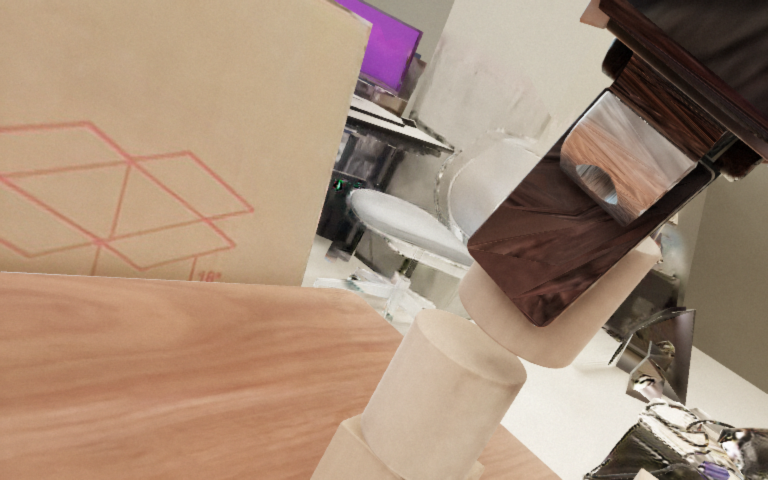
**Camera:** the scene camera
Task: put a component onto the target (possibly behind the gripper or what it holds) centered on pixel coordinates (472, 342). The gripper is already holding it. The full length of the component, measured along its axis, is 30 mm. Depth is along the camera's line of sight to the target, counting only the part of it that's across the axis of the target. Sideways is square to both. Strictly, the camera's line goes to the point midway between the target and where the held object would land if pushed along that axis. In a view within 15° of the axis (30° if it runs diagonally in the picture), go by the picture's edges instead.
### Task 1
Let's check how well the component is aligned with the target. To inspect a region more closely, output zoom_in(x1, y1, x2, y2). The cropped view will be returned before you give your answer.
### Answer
zoom_in(380, 240, 620, 480)
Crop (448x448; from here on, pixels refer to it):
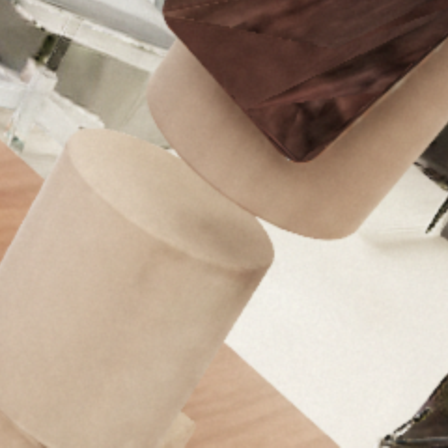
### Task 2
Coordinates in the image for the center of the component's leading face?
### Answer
[251, 150]
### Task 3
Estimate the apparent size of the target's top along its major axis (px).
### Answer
239 px
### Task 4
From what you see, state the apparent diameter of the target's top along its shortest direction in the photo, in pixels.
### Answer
77 px
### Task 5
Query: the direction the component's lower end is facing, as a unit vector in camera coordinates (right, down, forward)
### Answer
[-0.46, 0.79, 0.41]
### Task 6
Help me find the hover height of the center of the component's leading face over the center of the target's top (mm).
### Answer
10.1 mm
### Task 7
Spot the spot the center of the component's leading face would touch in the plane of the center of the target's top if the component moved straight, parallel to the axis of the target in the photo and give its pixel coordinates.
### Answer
[208, 220]
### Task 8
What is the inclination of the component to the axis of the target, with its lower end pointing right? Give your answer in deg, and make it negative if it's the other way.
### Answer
-5
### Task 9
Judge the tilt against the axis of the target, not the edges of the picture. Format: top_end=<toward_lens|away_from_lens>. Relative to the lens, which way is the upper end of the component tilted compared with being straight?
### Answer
top_end=toward_lens
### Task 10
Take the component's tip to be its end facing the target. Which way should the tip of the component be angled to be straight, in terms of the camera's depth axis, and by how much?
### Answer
Toward the camera, 9°
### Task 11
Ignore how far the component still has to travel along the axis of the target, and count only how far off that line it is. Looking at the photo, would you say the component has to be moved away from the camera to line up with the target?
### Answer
Yes
